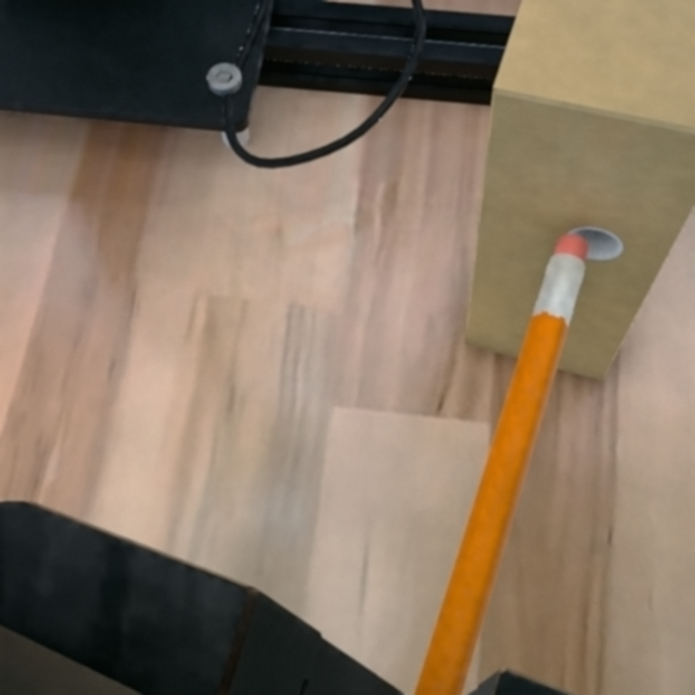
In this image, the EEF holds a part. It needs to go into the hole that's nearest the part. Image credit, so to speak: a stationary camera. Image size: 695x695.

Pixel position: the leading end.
[574, 241]

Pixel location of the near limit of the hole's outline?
[597, 230]

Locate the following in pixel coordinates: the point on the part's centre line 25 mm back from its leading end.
[541, 348]

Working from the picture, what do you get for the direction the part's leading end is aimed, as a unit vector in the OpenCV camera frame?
[0.35, -0.85, 0.39]

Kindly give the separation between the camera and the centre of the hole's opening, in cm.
18.1 cm

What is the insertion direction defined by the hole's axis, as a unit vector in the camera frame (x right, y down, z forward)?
[0.31, -0.88, 0.36]

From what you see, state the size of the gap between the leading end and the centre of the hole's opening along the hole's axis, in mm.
4

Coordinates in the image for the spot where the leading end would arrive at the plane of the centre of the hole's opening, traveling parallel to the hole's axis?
[577, 227]

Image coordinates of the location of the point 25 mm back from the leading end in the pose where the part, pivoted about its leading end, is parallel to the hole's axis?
[545, 351]

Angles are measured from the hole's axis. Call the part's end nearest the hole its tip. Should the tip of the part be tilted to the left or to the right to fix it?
The tip should be tilted to the left.

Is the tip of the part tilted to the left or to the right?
The tip is tilted to the right.

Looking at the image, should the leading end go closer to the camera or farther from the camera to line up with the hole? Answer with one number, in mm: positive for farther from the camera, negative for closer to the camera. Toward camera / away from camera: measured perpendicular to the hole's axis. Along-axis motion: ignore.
5

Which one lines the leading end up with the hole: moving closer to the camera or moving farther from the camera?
Farther

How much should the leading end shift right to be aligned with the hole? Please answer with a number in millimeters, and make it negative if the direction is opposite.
4

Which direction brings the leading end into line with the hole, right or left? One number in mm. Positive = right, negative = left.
4
